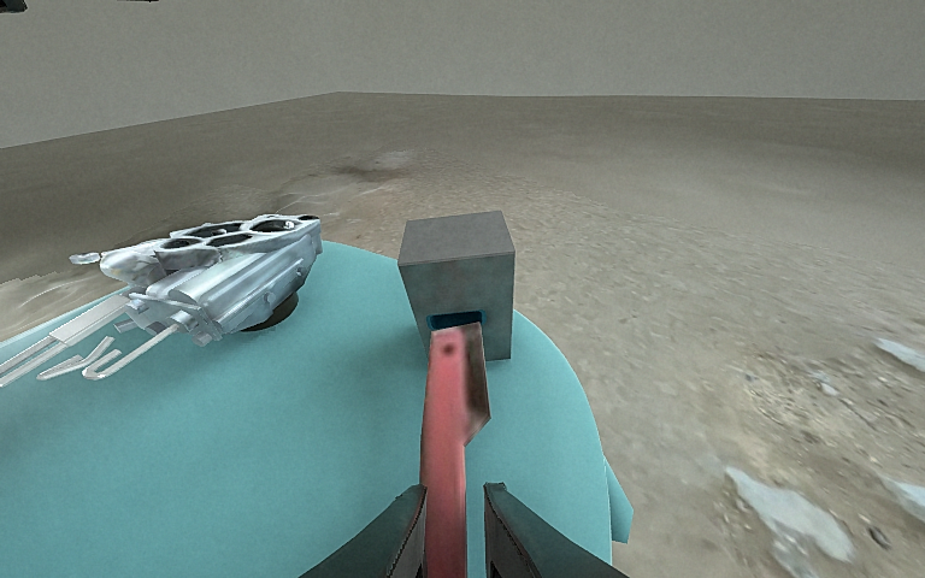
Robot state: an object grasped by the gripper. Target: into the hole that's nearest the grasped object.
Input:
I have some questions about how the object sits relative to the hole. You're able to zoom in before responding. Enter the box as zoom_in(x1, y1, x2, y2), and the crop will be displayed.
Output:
zoom_in(310, 300, 580, 570)
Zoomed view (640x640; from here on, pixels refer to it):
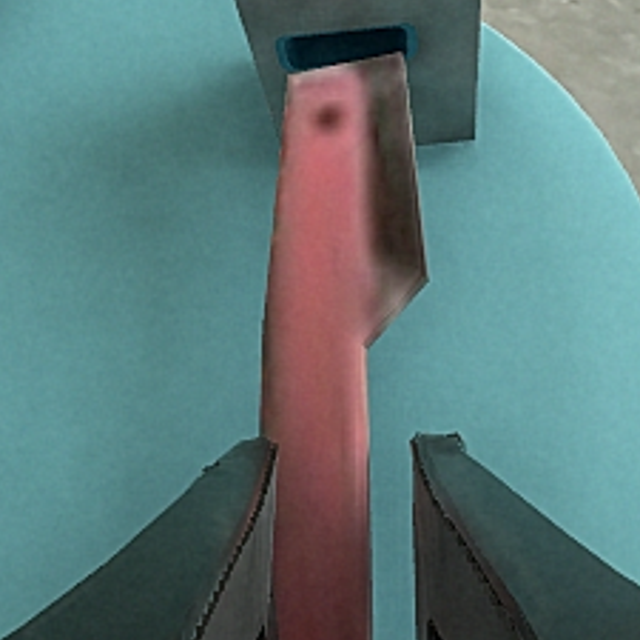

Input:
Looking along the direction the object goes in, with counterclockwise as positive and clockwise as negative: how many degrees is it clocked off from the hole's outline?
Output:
6°

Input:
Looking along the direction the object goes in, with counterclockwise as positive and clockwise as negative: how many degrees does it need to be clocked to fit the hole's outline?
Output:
-6°
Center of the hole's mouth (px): [347, 47]
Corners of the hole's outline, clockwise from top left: [281, 38], [407, 25], [409, 56], [290, 68]

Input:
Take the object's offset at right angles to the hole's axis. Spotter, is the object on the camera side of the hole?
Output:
Yes

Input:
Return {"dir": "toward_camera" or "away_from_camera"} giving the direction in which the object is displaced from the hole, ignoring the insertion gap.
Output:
{"dir": "toward_camera"}
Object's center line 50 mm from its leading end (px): [360, 498]

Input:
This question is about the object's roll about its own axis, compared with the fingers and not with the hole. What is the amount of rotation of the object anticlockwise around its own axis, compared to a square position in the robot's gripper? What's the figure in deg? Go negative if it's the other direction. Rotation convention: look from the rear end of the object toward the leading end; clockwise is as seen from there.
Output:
13
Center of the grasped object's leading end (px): [346, 66]
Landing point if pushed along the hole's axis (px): [345, 40]

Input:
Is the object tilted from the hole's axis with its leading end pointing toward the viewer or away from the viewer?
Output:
Toward

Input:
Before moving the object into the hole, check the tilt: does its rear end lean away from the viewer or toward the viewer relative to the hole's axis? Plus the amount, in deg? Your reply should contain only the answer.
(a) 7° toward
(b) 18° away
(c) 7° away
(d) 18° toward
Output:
c
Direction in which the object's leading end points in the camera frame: [-0.04, -0.75, 0.66]

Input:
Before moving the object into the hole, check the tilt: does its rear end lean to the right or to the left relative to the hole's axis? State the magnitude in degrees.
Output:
0°
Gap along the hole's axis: 5.3 mm

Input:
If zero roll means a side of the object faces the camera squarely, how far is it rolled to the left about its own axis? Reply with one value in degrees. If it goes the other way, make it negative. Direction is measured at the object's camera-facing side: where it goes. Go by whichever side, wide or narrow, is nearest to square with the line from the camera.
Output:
11
